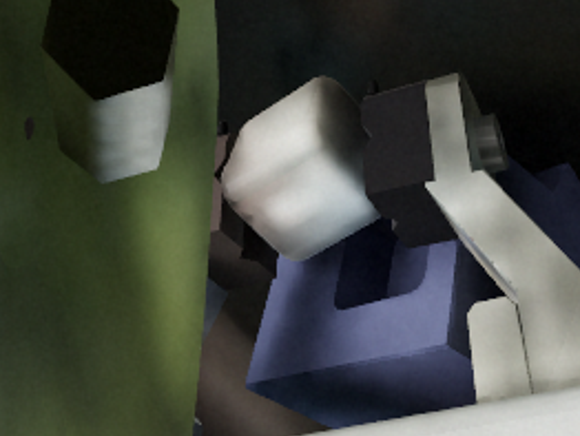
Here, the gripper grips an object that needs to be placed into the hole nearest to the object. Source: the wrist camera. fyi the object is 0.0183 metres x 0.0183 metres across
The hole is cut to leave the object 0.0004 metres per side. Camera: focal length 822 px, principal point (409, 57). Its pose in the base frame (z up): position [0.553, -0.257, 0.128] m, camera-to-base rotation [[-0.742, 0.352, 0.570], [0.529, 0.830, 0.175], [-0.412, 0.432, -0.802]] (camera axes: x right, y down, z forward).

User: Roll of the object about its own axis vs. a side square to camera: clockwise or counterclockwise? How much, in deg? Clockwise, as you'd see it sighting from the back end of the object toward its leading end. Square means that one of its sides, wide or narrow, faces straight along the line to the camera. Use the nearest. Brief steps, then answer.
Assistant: Across its leading end, its midline runs from (305, 234) to (396, 181)
Square to the camera, that would run from (306, 251) to (391, 166)
So it's rolled about 31° clockwise
So: clockwise, 31°
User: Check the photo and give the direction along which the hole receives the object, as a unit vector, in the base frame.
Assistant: [0.00, 0.90, -0.44]
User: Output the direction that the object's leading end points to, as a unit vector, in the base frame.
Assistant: [0.01, 0.97, -0.23]
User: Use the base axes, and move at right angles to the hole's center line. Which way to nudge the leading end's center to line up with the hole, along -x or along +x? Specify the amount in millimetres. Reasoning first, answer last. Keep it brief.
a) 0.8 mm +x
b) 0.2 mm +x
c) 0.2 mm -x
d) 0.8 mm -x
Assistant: Move down in the image ≈ 1.6 mm, along [0.58, 0.36, 0.73]
Move farther from the camera ≈ -0.2 mm, along [0.82, -0.25, -0.52]
x: 1.6 × 0.58 + -0.2 × 0.82 = 0.8 mm
So: a
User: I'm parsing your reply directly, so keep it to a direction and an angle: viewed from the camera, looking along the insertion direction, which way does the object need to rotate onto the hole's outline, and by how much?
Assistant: clockwise 17°
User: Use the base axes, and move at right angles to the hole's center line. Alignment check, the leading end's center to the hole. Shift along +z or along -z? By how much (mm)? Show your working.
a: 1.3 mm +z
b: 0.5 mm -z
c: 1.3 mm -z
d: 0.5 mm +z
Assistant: Move down in the image ≈ 1.6 mm, along [0.58, 0.36, 0.73]
Move farther from the camera ≈ -0.2 mm, along [0.82, -0.25, -0.52]
z: 1.6 × 0.73 + -0.2 × -0.52 = 1.3 mm
So: a
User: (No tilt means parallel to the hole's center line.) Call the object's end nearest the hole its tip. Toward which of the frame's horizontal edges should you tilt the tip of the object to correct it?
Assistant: Toward the top edge
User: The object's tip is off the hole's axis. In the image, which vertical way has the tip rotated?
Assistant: Down
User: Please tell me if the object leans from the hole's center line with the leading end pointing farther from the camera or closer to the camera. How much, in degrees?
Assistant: closer, 7°
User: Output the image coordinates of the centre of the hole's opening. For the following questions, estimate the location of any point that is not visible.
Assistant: (385, 244)
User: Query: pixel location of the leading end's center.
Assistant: (349, 208)
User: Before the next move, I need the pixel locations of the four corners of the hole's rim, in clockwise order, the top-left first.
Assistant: (353, 206), (439, 175), (423, 289), (330, 313)
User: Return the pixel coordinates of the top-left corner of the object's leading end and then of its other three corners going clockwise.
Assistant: (313, 199), (400, 148), (393, 218), (295, 272)
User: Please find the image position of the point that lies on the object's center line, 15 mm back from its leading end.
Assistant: (284, 140)
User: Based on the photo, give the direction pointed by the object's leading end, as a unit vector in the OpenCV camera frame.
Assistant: [0.60, 0.71, 0.36]
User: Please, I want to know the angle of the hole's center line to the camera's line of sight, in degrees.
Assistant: 53°
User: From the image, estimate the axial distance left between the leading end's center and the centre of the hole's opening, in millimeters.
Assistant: 9.0 mm
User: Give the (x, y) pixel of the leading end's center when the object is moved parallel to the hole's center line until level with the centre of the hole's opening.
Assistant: (390, 235)
